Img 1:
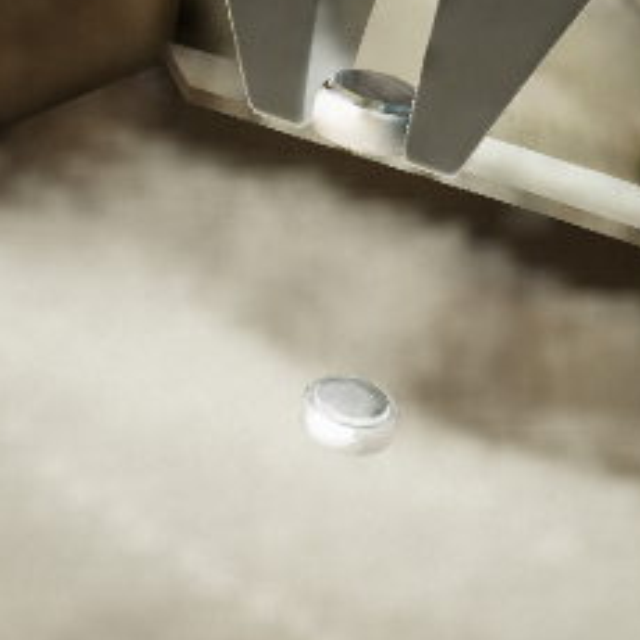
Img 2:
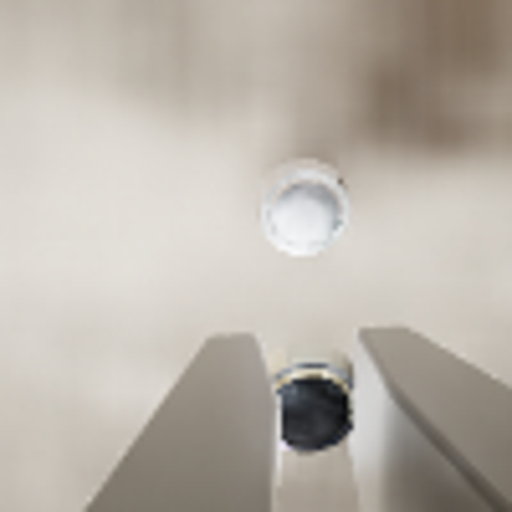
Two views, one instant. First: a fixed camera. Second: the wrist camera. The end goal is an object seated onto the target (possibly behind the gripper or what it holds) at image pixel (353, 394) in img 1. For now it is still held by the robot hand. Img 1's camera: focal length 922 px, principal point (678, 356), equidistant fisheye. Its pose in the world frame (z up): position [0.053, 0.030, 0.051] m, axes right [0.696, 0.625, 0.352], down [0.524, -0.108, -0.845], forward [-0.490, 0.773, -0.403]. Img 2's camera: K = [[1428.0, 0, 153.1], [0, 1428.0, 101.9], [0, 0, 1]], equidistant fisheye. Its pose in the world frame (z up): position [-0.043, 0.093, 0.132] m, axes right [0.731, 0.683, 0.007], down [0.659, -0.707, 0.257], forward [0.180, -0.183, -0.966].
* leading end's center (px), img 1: (367, 131)
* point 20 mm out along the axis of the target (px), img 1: (406, 180)
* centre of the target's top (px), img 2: (306, 214)
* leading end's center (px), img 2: (303, 388)
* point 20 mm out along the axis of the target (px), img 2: (333, 298)
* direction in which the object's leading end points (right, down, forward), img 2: [-0.03, -0.33, 0.94]
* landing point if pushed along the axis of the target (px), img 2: (276, 272)
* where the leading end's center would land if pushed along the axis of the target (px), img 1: (303, 417)
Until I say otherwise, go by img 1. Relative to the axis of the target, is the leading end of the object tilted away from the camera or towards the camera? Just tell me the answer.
away
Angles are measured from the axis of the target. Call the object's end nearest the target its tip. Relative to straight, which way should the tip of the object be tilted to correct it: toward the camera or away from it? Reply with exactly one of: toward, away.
toward
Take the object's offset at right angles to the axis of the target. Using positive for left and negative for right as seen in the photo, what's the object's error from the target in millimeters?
+3.8 mm
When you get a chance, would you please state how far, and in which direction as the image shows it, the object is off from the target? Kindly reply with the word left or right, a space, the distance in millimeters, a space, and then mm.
left 3.8 mm
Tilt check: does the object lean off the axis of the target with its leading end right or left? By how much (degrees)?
1 degree left
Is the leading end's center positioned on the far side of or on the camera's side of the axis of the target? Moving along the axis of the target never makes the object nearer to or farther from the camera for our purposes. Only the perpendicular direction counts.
camera's side
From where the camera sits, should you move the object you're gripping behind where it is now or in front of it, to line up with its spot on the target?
Behind
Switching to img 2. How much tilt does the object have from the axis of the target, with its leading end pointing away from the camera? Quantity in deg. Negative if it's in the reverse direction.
-4
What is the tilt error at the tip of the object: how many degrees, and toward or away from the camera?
4° toward the camera
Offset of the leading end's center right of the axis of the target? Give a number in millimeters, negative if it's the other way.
-4.2
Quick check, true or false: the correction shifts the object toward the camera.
True
